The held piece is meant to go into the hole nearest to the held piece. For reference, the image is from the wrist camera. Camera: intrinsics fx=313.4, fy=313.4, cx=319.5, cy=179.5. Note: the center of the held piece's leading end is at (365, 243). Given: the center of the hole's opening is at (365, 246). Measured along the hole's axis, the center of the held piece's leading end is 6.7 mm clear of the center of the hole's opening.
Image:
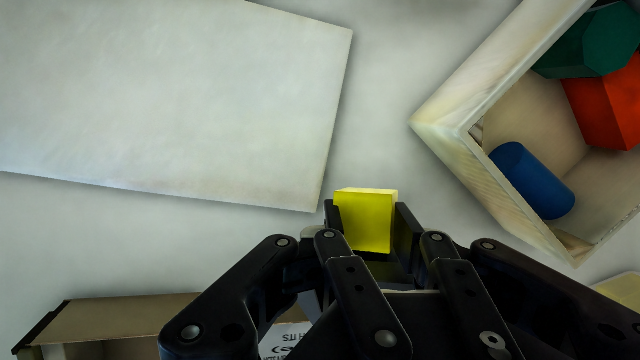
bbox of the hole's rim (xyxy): [336, 232, 399, 263]
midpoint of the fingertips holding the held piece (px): (361, 215)
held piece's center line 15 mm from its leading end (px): (366, 216)
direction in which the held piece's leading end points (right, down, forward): [-0.03, 1.00, 0.06]
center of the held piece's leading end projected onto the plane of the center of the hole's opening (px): (364, 254)

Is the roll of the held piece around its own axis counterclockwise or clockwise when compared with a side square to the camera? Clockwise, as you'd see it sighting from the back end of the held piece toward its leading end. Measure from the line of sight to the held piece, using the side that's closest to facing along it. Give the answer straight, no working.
clockwise

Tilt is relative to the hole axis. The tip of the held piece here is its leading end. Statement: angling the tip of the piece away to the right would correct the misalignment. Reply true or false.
false

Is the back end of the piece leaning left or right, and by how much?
Left, 3°

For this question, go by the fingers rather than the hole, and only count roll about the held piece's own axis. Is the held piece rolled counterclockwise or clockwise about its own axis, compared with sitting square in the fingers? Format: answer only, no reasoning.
clockwise

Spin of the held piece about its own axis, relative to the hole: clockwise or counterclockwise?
clockwise

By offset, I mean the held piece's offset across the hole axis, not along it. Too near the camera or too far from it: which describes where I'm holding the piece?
Too near the camera.

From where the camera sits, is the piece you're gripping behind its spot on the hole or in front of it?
In front

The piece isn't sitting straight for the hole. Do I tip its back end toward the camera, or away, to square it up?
Toward

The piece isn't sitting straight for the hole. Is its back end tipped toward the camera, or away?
Away
